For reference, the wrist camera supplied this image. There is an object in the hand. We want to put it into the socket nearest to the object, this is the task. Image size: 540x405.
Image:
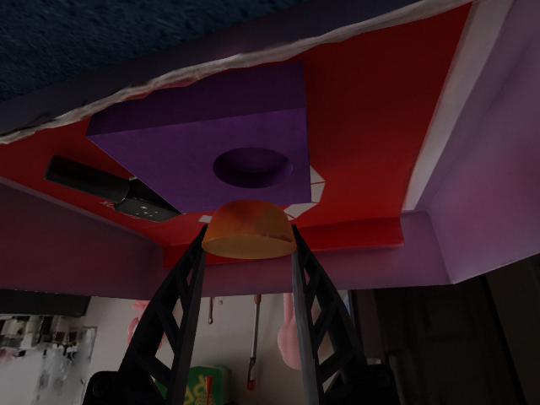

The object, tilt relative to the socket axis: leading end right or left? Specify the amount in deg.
Right, 1°
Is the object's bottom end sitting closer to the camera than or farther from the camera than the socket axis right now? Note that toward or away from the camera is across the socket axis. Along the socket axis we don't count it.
Closer
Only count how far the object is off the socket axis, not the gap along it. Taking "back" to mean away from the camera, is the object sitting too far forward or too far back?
too far forward
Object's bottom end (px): (250, 212)
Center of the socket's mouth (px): (252, 170)
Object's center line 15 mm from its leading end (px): (249, 245)
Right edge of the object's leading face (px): (285, 213)
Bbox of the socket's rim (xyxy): [212, 147, 292, 188]
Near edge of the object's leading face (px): (250, 198)
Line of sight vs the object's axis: 69°
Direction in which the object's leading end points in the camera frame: [0.00, -0.92, 0.40]
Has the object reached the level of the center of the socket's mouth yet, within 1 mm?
No
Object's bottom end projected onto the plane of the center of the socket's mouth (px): (251, 168)
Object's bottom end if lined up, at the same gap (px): (252, 214)
